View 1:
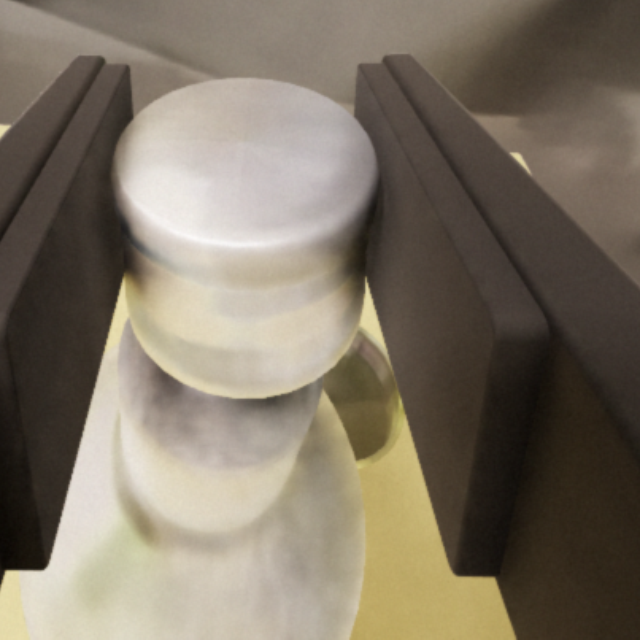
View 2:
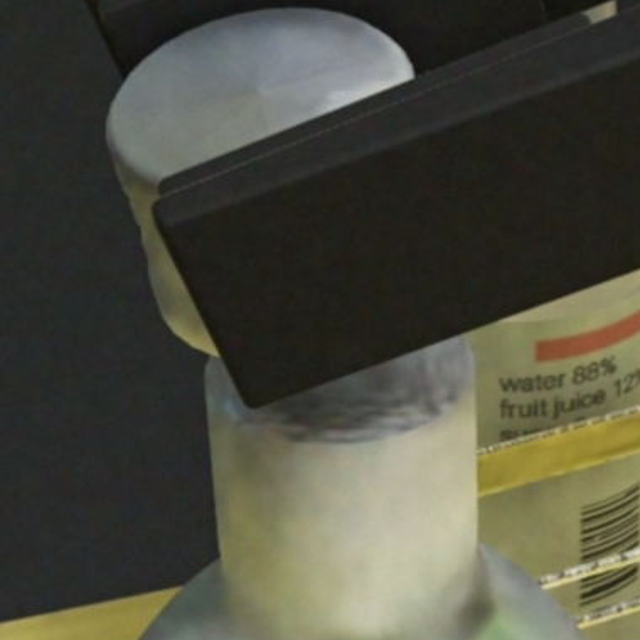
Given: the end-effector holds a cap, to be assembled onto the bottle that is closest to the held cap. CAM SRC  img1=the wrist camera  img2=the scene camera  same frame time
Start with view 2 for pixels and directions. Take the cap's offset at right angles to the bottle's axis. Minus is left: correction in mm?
3.1 mm
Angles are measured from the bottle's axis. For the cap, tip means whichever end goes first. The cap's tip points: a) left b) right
b
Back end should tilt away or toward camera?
away
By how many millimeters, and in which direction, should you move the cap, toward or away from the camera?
1.2 mm toward the camera
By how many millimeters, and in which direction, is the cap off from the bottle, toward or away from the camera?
1.2 mm away from the camera
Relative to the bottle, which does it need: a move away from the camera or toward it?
toward
